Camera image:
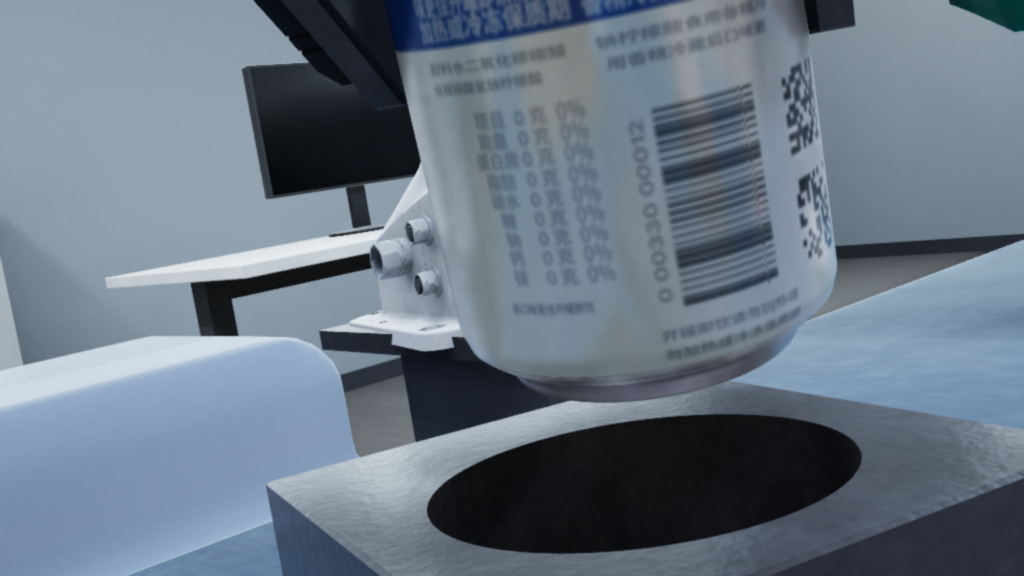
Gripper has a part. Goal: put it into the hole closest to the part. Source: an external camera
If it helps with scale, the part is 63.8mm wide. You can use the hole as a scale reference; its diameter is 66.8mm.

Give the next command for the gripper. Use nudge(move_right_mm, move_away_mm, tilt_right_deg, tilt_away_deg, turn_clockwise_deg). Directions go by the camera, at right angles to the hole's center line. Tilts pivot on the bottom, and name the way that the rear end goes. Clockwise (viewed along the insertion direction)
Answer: nudge(-5.5, -21.0, 2, 11, 0)
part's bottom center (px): (653, 343)
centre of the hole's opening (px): (638, 472)
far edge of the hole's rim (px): (633, 420)
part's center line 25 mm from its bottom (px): (628, 205)
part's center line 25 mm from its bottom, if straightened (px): (632, 200)
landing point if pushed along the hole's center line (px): (666, 433)
